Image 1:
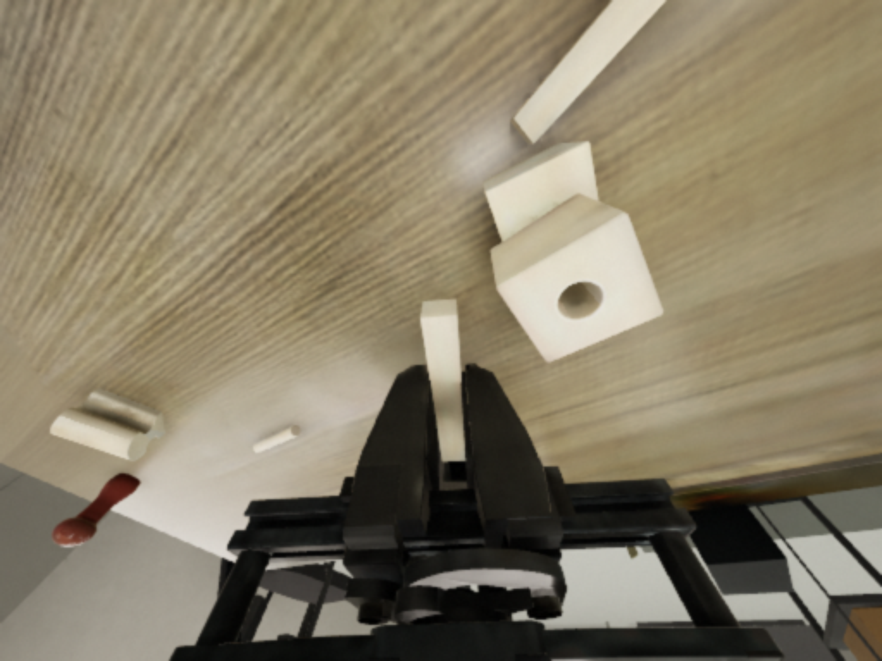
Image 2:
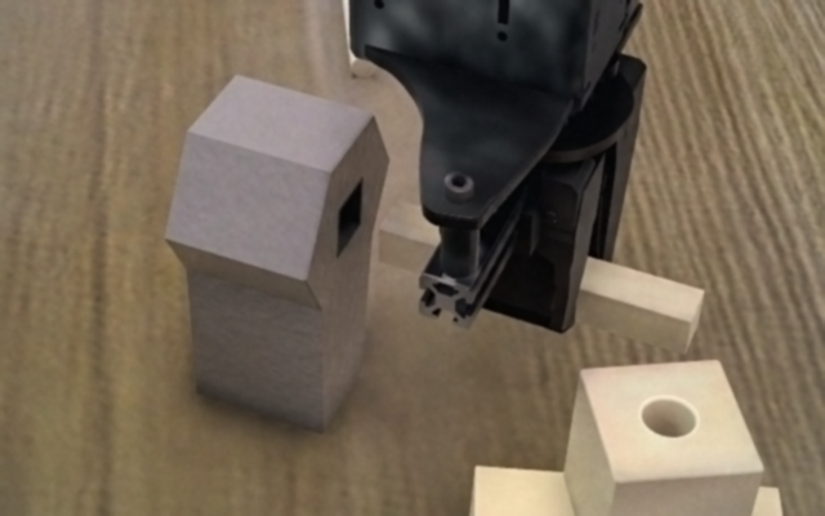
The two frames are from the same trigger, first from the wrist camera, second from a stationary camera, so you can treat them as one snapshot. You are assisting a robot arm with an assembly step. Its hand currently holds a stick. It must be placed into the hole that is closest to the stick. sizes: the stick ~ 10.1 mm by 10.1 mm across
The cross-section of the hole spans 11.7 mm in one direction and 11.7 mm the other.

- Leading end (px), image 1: (453, 450)
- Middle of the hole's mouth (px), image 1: (459, 466)
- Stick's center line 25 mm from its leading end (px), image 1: (449, 410)
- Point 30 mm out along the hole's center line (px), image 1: (453, 420)
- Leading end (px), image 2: (387, 230)
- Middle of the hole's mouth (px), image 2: (350, 217)
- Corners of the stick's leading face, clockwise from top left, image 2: (396, 198), (396, 233), (377, 262), (377, 227)
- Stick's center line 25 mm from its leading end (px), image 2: (495, 263)
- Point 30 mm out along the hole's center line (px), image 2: (480, 255)
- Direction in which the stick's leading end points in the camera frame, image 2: [-0.92, -0.28, 0.27]
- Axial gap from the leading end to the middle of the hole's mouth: 8 mm
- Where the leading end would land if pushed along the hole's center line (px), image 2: (353, 220)
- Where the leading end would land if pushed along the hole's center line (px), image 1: (455, 461)
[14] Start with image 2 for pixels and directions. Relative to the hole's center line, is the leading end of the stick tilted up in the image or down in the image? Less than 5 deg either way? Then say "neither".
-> neither
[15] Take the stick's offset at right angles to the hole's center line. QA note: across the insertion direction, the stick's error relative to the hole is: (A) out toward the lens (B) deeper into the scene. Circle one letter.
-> B
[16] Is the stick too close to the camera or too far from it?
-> Too far
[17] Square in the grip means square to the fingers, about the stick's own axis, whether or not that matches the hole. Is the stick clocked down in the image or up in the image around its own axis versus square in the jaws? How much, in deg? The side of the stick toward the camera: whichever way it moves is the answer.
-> 1 deg up
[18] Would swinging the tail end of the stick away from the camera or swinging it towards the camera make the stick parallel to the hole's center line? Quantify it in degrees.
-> 1 deg away
